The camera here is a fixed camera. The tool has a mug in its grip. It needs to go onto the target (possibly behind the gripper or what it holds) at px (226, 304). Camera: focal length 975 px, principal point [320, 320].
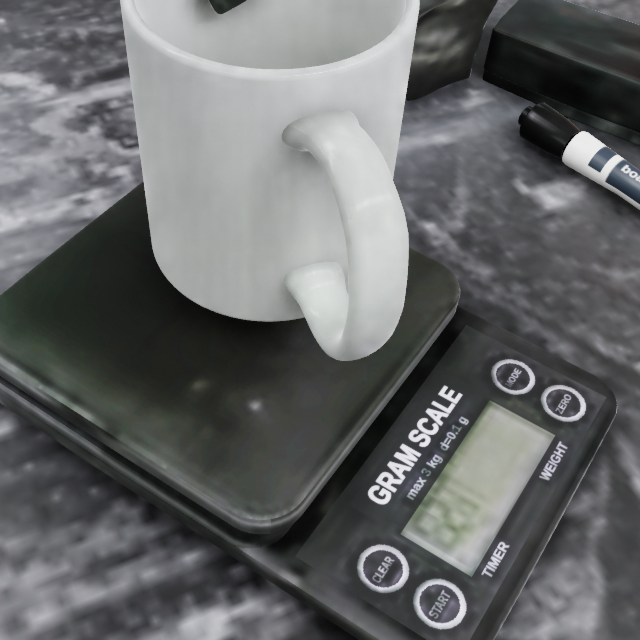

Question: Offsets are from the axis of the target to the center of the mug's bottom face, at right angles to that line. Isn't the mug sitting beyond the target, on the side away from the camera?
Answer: Yes

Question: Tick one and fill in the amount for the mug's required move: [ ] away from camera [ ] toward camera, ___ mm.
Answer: Toward camera, 20 mm

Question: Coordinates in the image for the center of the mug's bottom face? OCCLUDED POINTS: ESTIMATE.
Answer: [267, 237]

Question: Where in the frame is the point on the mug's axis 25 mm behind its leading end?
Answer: [268, 182]

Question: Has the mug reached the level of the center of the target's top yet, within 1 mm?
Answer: No

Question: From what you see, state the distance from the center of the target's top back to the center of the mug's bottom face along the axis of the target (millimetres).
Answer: 13

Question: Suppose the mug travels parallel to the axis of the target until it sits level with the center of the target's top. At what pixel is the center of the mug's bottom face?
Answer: [266, 263]
